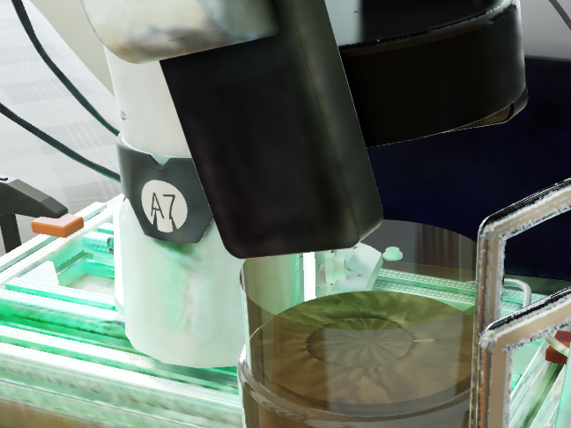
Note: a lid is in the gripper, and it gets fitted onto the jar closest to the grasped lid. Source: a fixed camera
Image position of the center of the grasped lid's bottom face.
(367, 102)

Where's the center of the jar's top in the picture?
(369, 341)

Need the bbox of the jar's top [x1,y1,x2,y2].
[254, 290, 484, 402]

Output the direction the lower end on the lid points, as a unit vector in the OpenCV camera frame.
[0.13, 0.87, 0.48]

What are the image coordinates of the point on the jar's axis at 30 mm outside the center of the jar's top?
(365, 162)

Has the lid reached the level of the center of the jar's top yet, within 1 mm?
no

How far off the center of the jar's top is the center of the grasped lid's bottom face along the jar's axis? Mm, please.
39 mm

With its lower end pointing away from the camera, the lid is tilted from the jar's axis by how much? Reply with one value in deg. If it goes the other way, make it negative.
-2

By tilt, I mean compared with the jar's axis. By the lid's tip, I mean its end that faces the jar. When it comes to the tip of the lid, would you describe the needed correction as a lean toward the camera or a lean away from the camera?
Away

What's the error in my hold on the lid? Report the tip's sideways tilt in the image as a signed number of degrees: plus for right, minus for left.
6°

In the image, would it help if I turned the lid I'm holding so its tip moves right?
No
